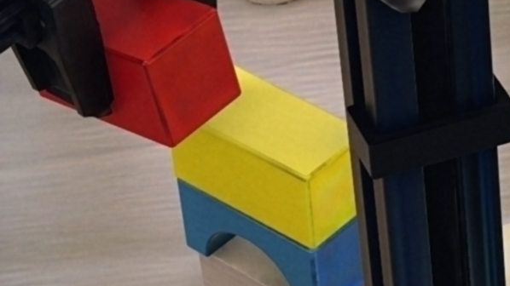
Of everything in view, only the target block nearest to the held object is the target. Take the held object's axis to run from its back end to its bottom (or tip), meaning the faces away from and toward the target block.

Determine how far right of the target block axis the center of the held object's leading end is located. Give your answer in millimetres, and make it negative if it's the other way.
-37.1
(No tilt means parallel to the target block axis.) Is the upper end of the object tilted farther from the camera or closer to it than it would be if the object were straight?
farther
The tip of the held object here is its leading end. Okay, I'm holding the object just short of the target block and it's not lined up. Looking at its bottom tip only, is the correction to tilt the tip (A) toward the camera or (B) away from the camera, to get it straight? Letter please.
B
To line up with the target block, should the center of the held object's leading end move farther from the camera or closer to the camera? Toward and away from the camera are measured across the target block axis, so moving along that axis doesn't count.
farther
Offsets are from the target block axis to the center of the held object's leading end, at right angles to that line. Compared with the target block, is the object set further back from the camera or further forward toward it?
Further forward
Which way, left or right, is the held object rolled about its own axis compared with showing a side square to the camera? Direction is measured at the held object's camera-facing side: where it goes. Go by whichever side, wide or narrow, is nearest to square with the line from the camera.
right
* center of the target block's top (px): (266, 118)
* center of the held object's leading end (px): (140, 95)
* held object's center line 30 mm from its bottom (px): (113, 12)
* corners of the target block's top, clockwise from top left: (162, 106), (228, 59), (371, 130), (305, 180)
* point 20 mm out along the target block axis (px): (260, 67)
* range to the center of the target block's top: 75.8 cm
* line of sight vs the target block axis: 52°
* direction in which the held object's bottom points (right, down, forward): [0.22, 0.79, 0.57]
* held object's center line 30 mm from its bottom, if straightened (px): (127, 14)
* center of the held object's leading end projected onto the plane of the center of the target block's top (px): (149, 156)
